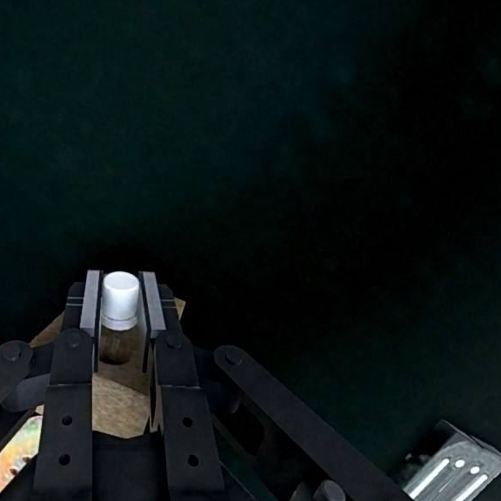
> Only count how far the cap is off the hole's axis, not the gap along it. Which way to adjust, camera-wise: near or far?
Near.

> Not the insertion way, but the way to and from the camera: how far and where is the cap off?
7.7 mm too far from the camera

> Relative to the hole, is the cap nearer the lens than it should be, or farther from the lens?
Farther

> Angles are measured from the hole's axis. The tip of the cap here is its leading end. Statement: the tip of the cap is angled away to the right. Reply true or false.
true

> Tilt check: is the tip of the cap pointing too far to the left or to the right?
right

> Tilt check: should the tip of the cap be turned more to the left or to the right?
left

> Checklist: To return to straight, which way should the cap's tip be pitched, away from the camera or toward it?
The tip should be pitched 11° toward the camera.

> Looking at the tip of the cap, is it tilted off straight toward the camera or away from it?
Away
